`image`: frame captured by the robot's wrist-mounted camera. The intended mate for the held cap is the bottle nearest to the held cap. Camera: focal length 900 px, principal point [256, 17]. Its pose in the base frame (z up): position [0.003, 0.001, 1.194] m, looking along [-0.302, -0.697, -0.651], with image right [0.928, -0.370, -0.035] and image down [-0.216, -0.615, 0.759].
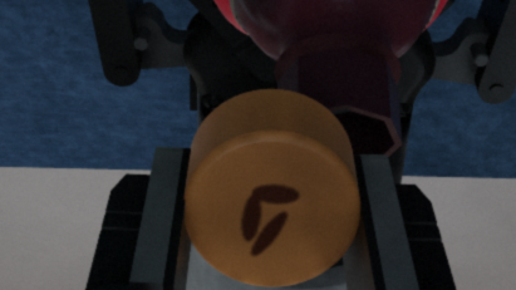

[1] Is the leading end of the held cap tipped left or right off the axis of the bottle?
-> left
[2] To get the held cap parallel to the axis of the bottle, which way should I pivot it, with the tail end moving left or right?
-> left
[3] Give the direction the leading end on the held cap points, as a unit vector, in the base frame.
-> [-0.21, -0.46, -0.86]
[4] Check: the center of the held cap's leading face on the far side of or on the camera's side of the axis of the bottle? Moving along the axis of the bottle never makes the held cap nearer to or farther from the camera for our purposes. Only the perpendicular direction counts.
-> camera's side
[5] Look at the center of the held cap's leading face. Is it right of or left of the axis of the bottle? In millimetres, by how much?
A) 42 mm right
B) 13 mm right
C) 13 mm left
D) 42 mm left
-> C
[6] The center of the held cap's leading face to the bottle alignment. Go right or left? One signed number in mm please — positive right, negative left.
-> 13
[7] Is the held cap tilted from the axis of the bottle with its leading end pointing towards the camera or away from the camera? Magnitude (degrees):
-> away, 30 degrees
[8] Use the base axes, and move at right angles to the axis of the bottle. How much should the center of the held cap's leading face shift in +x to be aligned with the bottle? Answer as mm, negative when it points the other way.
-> 9
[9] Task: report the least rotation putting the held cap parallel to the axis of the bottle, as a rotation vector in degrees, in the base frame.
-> [28, -13, 0]
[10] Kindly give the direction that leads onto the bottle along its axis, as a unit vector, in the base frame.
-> [0.00, 0.00, -1.00]
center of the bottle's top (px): [339, 141]
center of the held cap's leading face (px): [271, 163]
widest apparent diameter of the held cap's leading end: 164 px
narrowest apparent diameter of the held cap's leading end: 146 px
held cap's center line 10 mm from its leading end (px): [271, 190]
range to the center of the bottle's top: 18.2 cm
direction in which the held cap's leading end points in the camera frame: [0.01, -0.32, 0.95]
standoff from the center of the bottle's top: 11 mm
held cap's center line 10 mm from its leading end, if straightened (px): [269, 211]
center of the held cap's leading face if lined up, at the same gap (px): [340, 188]
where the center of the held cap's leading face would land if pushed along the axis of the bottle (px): [272, 115]
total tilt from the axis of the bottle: 31 degrees
